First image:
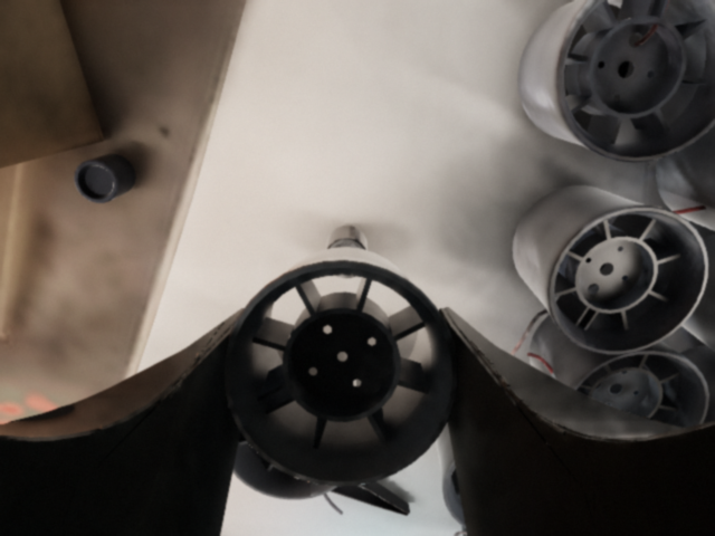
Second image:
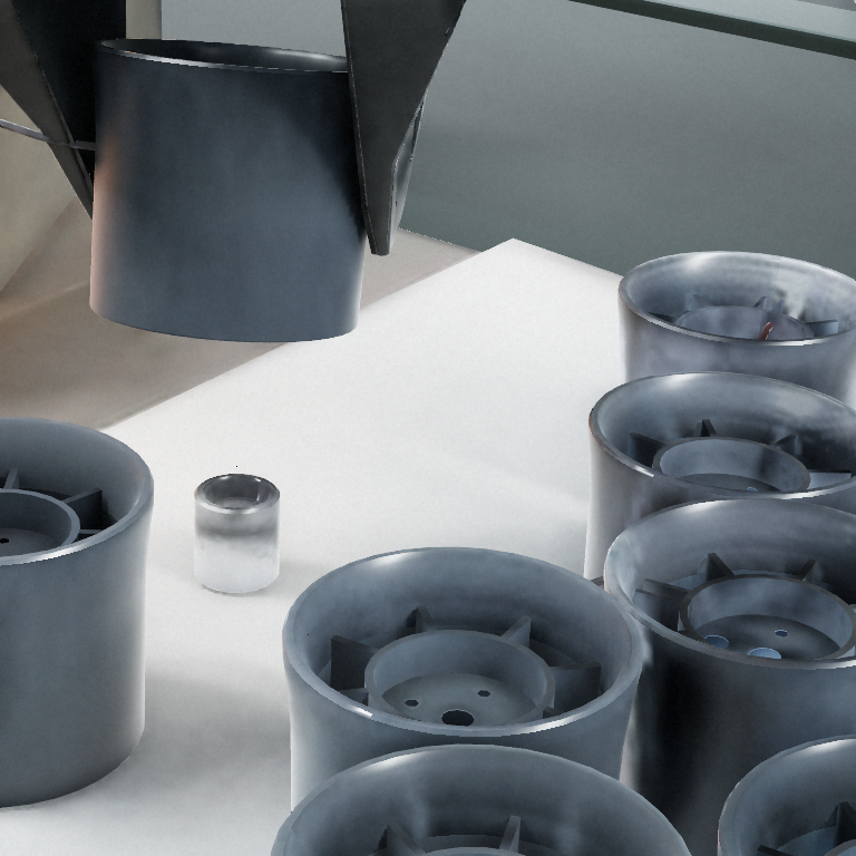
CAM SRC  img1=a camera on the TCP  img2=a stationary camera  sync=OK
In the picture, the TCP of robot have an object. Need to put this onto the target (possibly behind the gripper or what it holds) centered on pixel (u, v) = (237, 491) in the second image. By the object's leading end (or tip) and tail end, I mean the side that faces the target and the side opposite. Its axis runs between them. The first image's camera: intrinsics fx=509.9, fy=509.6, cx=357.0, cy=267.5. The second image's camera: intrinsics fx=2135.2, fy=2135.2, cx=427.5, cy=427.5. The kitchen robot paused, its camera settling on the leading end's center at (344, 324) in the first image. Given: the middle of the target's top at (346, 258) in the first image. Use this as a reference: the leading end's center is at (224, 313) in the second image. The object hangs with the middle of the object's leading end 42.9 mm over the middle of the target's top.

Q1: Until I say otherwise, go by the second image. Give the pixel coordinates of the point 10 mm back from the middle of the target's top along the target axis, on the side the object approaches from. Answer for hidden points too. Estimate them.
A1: (237, 448)

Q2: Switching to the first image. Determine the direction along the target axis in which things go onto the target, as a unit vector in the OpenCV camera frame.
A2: [-0.01, -0.35, 0.94]

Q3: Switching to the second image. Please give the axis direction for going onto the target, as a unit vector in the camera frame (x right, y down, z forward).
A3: [-0.04, 0.90, 0.43]

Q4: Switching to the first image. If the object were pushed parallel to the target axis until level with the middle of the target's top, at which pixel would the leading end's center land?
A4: (346, 277)

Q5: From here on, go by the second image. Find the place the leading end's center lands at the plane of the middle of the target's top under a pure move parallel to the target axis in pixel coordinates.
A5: (223, 508)

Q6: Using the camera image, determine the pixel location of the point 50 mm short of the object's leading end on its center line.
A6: (242, 55)

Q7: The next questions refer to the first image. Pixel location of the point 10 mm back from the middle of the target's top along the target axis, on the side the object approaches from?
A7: (346, 267)

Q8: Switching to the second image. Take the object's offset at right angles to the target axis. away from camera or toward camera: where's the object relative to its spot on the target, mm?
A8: toward camera, 7.5 mm

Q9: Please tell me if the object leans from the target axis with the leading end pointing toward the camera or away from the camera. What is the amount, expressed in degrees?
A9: Toward, 11.4°

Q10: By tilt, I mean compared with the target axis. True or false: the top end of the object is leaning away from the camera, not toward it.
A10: True

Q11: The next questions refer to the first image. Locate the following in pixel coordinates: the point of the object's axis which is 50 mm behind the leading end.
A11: (340, 378)

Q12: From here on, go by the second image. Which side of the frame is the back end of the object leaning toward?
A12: Right

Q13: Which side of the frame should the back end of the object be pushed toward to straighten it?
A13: Left
